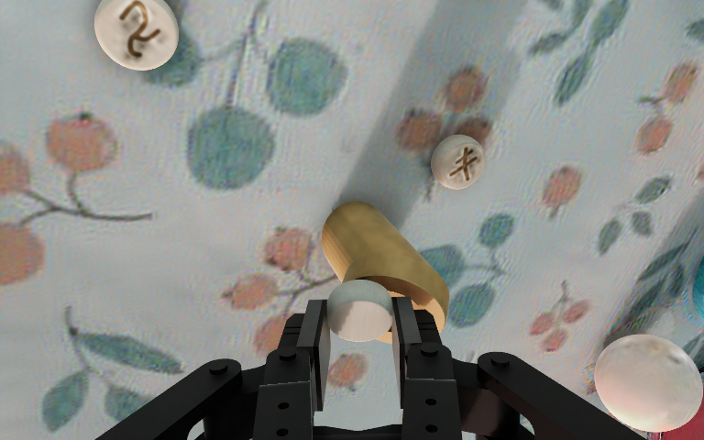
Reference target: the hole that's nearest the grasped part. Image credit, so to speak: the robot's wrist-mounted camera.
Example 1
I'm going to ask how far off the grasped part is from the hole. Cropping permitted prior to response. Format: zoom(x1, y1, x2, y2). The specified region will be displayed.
zoom(240, 180, 460, 400)
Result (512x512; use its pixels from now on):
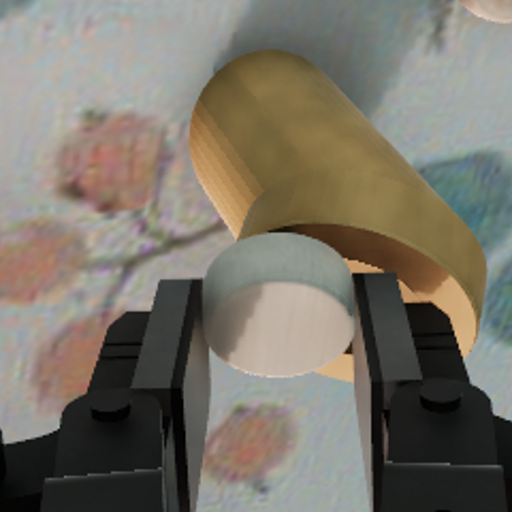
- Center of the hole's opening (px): x=348, y=309
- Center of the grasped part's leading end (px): x=278, y=281
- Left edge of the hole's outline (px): x=274, y=286
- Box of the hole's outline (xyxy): [273, 257, 426, 356]
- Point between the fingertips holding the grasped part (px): x=280, y=351
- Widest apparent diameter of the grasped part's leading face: 149 px
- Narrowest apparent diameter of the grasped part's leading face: 101 px
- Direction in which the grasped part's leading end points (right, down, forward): [-0.01, -0.62, 0.78]
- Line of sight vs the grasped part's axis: 47.4°
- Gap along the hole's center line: 5.6 mm
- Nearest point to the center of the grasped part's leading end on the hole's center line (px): x=341, y=336
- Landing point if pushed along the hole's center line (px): x=286, y=254
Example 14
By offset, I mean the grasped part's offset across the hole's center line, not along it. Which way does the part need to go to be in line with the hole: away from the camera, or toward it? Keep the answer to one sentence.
It needs to go away from the camera.
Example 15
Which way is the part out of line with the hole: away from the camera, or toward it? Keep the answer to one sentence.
It is out of line toward the camera.
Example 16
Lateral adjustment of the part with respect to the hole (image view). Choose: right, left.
Right
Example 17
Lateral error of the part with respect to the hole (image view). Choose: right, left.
Left
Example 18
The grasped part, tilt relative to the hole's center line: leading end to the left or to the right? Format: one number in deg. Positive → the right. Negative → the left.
-14.8
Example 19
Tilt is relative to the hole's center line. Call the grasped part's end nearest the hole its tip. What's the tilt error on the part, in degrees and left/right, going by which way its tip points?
14.8° left
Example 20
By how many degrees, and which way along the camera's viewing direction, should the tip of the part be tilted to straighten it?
7.3° toward the camera
